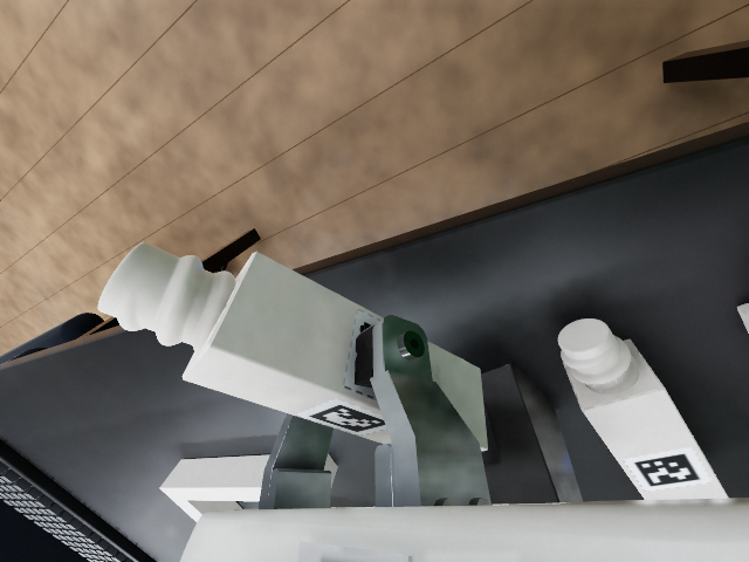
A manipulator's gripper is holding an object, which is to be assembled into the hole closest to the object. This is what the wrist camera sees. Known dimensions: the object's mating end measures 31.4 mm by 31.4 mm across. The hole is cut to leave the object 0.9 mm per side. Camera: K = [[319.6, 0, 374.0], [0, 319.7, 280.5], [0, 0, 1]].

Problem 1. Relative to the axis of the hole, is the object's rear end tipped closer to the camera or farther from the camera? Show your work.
If it were straight, the object would be seen about 32° from end-on
It's seen about 45° from end-on
Its rear end leans 45 - 32 = 13° farther from the camera, so its leading end points closer to the camera
Answer: farther
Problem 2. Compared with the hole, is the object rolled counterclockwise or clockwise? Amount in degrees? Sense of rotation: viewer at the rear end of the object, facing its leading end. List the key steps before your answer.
Across its leading end, its midline runs from (452, 377) to (455, 455)
Matched to the hole, that would run from (449, 379) to (460, 454)
So it's rolled about 8° clockwise
Answer: clockwise, 8 deg
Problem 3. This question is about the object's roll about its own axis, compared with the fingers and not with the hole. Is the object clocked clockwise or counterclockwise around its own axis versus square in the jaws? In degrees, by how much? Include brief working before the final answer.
Across its leading end, its midline runs from (452, 377) to (455, 455)
Square in the fingers, that would run from (452, 377) to (456, 454)
So it's rolled about 1° clockwise
Answer: clockwise, 1 deg
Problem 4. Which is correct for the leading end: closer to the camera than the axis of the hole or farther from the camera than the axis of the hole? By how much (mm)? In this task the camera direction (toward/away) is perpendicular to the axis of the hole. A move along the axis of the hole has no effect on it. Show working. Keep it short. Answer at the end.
Leading end at (454, 413), hole at (459, 431)
Gap along the axis ≈ 29.6 mm
Pushed straight in, it lands at (486, 429)
Its miss has a component of 25.0 px closer to the camera
Scale that way ≈ 1.99 px/mm
Offset = 25.0 / 1.99 = 12.6 mm
Answer: closer, 12.6 mm
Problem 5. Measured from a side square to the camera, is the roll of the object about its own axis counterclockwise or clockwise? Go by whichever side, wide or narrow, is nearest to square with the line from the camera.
counterclockwise
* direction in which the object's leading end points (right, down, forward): [0.79, 0.46, 0.40]
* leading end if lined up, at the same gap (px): (425, 417)
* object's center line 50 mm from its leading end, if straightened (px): (376, 375)
